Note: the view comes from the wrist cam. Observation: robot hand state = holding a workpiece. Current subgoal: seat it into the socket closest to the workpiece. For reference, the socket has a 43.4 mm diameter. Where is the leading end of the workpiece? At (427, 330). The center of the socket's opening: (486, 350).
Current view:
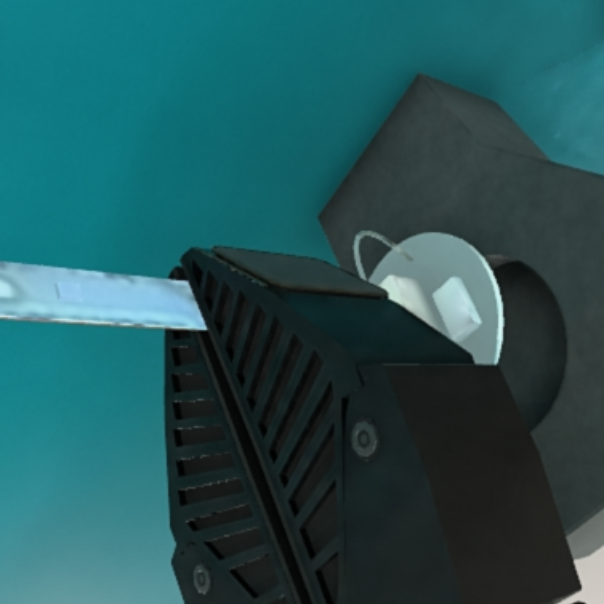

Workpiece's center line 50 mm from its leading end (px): (228, 303)
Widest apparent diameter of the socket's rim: 191 px
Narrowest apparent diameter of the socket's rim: 149 px
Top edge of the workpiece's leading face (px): (436, 234)
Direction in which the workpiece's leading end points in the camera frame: [0.70, 0.08, 0.71]
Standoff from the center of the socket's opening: 17 mm
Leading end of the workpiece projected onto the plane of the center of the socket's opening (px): (478, 333)

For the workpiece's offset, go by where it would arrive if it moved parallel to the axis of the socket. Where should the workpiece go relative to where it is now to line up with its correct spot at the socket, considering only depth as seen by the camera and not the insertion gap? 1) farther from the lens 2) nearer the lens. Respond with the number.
2

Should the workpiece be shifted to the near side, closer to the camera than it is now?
Yes

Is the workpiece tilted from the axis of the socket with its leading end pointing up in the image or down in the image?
Down

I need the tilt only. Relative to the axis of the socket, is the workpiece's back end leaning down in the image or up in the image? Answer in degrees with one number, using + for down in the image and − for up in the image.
-3

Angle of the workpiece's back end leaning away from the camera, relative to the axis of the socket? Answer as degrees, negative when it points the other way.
0

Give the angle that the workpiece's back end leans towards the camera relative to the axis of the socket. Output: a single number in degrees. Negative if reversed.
0
